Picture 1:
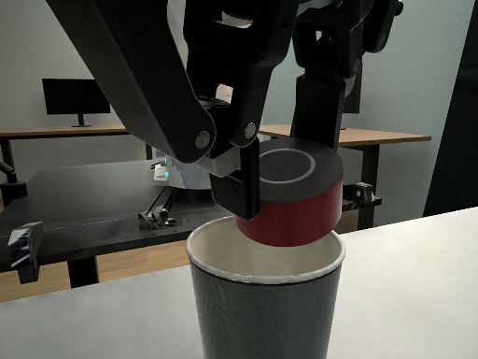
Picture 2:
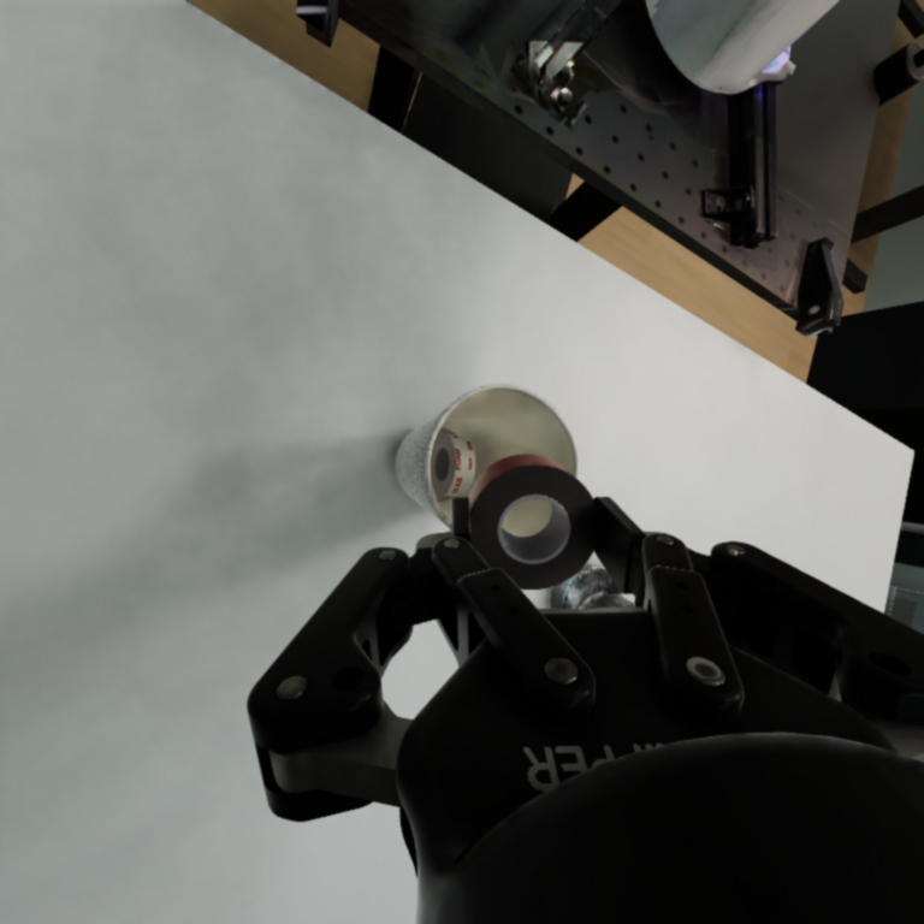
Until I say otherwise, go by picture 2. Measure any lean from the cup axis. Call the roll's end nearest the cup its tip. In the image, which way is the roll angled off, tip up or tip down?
Tip up
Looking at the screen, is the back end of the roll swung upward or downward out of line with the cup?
downward
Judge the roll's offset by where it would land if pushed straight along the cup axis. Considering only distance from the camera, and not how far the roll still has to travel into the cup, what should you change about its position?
Move it farther from the camera
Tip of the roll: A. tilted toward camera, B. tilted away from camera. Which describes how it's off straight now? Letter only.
B
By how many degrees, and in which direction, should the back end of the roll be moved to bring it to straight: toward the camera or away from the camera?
18°, away from the camera
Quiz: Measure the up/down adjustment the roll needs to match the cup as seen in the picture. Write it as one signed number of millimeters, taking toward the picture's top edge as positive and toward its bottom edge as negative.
+19.3 mm
